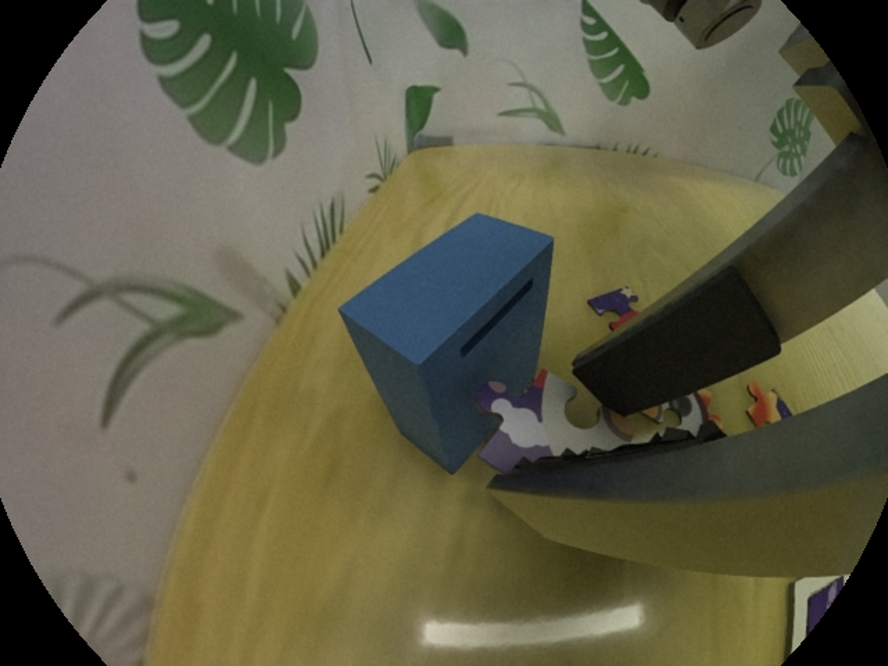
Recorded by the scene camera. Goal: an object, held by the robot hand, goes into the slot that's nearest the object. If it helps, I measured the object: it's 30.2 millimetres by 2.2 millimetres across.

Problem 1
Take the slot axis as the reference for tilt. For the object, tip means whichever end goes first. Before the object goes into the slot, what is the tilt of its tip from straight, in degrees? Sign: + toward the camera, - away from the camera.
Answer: +5°

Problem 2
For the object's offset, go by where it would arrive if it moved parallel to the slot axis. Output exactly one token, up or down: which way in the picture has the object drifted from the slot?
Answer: down

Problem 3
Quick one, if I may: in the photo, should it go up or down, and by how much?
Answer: Up, 19.4 mm

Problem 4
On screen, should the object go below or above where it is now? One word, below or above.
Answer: above
